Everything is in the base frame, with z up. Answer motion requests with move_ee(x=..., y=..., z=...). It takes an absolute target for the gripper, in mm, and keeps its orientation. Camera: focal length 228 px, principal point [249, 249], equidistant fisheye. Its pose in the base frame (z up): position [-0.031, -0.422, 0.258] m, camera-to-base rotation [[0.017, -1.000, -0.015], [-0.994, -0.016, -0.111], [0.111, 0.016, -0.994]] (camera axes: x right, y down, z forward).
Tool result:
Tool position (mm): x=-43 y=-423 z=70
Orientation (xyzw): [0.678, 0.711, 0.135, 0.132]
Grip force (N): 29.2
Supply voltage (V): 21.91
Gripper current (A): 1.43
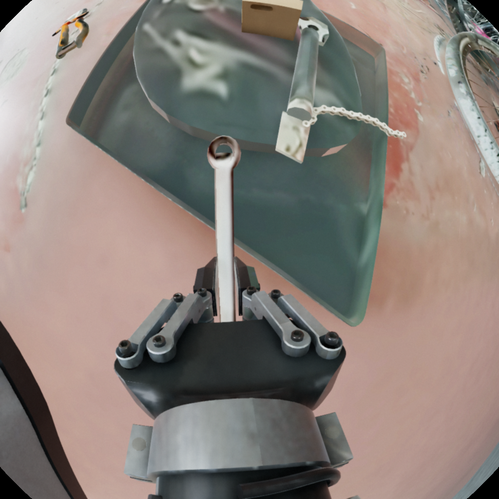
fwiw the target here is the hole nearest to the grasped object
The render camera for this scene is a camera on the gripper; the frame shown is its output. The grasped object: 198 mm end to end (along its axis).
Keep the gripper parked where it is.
move_ee(x=-43, y=-423, z=70)
